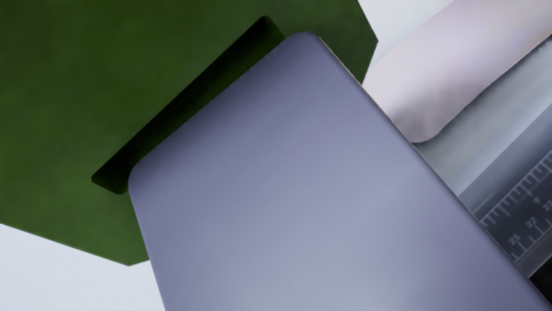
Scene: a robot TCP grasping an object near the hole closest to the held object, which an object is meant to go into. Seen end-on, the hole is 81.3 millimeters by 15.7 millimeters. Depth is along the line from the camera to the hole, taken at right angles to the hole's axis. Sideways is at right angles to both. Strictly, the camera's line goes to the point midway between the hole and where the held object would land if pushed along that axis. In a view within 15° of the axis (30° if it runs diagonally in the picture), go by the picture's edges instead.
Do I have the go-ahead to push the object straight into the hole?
No. Swing the object's tail end 5 deg to the right and 3 deg nearer to the camera, pivoting on its leading end. Shift the object 8.8 mm to the left. Then guide it straight in.
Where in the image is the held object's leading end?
(219, 108)
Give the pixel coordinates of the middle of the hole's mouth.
(189, 110)
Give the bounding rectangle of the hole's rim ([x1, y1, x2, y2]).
[87, 12, 288, 196]
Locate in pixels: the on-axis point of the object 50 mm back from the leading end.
(282, 225)
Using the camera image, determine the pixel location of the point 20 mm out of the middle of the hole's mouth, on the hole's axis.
(211, 145)
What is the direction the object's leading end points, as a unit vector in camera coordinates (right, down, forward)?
[-0.41, -0.69, 0.60]
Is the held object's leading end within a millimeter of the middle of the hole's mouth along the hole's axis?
No
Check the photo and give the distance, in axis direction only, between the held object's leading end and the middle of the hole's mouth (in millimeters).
7.4 mm
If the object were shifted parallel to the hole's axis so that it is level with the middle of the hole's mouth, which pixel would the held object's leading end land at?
(211, 96)
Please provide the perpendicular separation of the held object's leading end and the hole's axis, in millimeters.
8.8 mm
